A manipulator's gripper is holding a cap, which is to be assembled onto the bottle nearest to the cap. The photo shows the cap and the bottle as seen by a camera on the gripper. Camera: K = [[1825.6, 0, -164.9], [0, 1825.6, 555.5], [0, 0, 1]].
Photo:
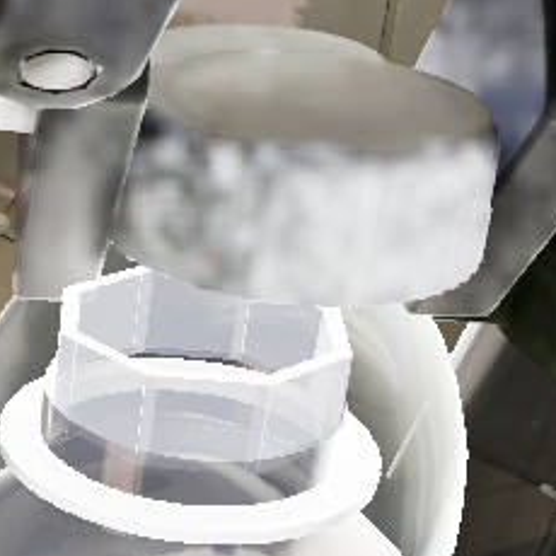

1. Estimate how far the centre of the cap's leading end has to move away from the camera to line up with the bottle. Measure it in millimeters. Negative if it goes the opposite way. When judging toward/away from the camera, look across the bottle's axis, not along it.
-3
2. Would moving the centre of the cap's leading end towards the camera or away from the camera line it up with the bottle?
towards
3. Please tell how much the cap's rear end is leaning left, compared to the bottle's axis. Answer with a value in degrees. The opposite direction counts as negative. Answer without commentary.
0
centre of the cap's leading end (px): x=286, y=236
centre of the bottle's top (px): x=202, y=319
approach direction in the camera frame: [-0.02, 0.85, 0.52]
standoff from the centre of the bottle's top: 7 mm
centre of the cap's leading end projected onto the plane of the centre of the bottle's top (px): x=273, y=315
